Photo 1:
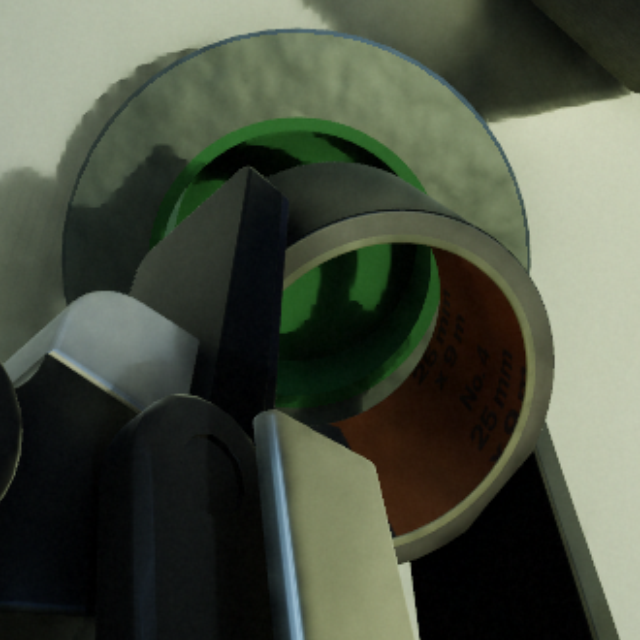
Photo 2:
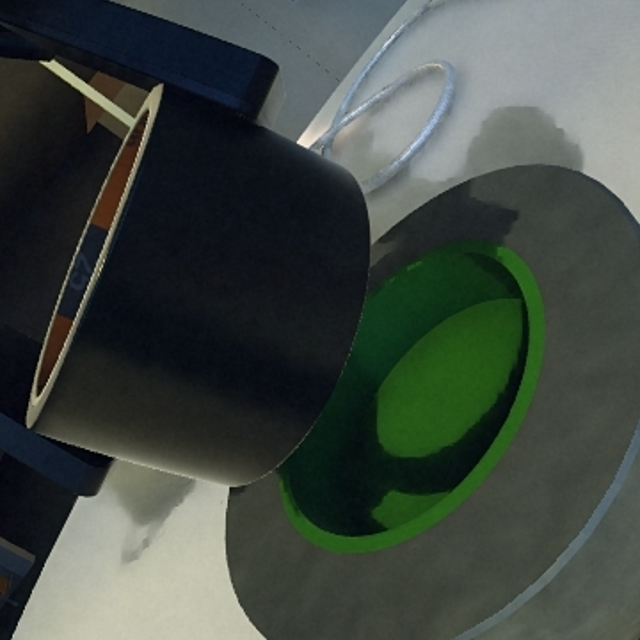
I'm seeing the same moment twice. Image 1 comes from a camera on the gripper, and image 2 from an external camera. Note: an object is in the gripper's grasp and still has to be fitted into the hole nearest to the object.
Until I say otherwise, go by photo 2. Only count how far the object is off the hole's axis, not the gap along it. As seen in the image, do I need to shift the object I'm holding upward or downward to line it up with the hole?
upward
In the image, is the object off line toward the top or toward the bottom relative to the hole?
Toward the bottom
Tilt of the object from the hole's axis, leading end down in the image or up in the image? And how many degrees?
Up, 13.4°
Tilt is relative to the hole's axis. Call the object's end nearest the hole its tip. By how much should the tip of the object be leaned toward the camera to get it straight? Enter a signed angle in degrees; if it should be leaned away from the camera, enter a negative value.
4.4°
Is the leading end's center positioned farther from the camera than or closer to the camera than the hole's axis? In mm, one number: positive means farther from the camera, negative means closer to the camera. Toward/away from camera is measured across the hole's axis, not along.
-3.2
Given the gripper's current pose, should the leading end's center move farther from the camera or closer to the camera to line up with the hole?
Farther
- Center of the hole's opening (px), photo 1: (296, 264)
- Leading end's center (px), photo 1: (324, 308)
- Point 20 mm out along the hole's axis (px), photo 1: (297, 302)
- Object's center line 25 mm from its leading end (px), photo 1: (383, 395)
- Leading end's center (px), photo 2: (264, 319)
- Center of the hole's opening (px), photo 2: (393, 384)
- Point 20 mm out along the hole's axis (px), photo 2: (300, 320)
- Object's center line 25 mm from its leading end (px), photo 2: (89, 252)
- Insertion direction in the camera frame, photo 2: [0.79, 0.59, 0.19]
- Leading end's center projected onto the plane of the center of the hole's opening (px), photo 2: (393, 405)
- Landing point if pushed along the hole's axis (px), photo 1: (317, 258)
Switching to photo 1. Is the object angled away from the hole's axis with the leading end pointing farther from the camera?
No
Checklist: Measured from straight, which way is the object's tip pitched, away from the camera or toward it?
The tip is pitched 5.2° toward the camera.
